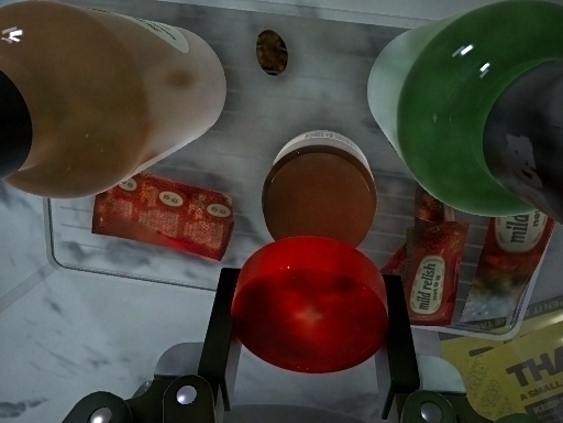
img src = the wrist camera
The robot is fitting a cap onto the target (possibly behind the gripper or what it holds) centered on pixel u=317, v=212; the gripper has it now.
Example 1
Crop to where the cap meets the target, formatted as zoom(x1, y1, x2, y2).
zoom(180, 83, 520, 423)
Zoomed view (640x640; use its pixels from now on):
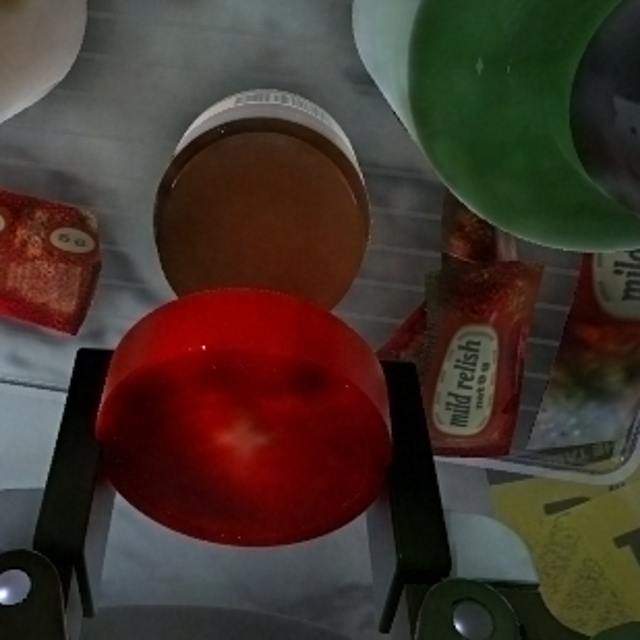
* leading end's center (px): x=245, y=396
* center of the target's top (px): x=258, y=243
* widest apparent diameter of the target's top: 206 px
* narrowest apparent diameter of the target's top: 193 px
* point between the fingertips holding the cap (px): x=243, y=384
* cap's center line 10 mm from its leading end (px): x=241, y=444
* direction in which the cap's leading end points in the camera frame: [0.11, -0.57, 0.81]
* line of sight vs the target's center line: 19°
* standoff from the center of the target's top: 34.2 mm
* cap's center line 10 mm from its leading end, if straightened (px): x=242, y=429
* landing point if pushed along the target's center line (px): x=253, y=310

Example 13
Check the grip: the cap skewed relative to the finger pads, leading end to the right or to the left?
right

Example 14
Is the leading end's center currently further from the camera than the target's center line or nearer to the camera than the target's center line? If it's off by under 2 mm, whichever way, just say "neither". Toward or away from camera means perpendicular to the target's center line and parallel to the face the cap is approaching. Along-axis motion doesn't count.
further

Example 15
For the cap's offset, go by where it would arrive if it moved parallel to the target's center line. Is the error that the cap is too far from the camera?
Yes

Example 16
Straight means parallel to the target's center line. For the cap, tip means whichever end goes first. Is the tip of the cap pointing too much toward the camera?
Yes

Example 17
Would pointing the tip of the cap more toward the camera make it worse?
Yes
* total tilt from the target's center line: 16°
